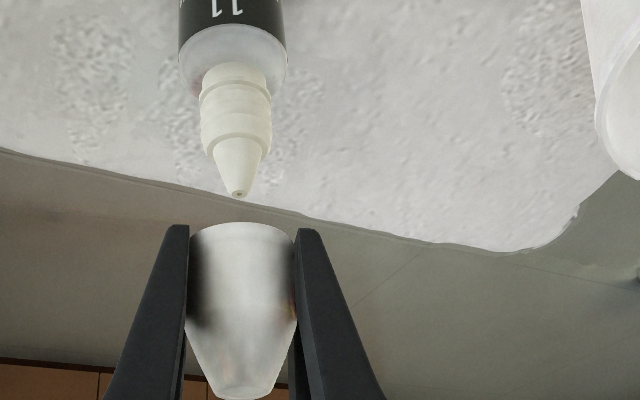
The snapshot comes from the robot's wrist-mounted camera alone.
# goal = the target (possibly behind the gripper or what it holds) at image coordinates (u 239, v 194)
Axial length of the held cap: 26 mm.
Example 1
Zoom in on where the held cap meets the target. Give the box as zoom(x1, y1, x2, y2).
zoom(60, 70, 390, 400)
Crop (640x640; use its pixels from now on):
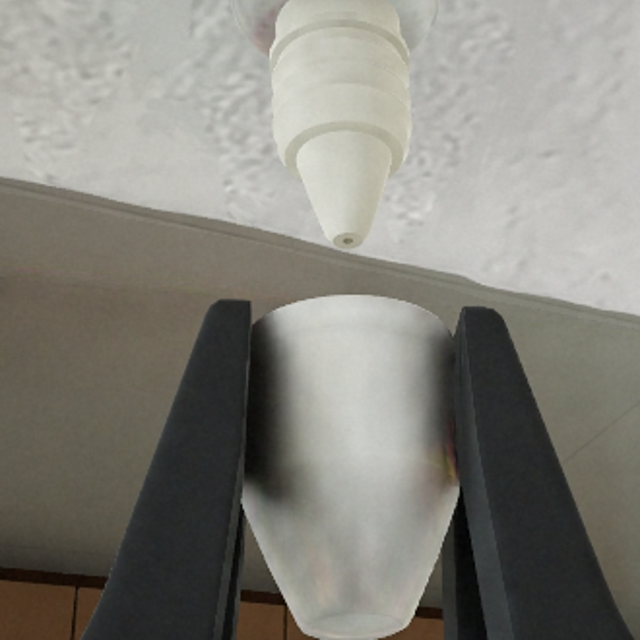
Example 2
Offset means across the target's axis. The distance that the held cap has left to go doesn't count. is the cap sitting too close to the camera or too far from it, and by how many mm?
too far from the camera, 2.4 mm
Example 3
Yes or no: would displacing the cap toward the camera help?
Yes
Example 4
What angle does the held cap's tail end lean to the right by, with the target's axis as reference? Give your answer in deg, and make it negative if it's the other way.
1
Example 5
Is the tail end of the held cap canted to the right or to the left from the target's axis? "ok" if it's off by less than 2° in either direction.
ok
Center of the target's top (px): (347,240)
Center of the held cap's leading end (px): (347,346)
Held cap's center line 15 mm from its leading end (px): (351,503)
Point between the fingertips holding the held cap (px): (353,330)
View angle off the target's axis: 57°
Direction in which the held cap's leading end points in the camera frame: [-0.08, -0.85, 0.52]
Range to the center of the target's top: 13.0 cm
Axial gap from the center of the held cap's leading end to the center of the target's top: 0.0098 m
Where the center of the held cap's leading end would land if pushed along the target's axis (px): (346,254)
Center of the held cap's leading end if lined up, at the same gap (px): (348,333)
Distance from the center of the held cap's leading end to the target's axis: 0.0024 m
